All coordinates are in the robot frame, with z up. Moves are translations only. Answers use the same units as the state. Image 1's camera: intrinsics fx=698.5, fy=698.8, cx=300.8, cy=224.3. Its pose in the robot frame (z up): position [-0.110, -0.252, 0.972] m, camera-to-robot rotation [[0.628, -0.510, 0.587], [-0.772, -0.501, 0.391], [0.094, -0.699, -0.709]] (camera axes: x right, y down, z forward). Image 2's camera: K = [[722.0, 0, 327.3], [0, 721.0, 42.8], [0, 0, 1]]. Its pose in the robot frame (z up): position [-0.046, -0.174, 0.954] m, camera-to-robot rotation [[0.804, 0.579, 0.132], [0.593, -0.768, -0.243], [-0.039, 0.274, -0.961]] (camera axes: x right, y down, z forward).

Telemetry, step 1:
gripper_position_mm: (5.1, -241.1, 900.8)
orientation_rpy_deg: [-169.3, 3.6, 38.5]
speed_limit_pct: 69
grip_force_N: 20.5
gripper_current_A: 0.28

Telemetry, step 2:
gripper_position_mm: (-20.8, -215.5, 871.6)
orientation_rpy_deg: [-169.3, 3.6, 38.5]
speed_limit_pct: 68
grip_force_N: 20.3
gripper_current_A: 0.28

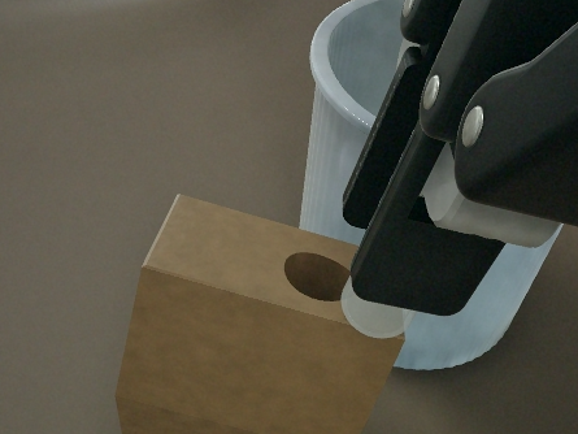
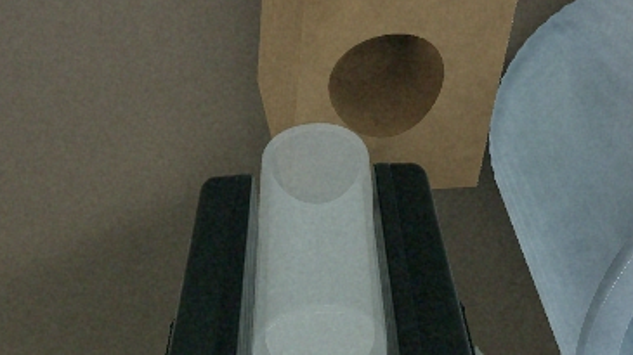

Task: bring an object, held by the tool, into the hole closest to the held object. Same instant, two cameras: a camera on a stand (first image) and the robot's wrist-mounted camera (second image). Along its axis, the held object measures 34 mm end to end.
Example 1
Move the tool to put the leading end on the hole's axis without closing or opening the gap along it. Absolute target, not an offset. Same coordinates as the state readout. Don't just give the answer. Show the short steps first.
Now at (-20.8, -215.5, 871.6)
Move by (2.3, 15.5, -0.7)
x: -20.8 + 2.3 = -18.5
y: -215.5 + 15.5 = -200.0
z: 871.6 - 0.7 = 870.9
So: (-18.5, -200.0, 870.9)
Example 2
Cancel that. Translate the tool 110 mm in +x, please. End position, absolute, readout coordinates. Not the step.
(89.2, -215.5, 871.6)
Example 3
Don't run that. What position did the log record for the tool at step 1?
(5.1, -241.1, 900.8)
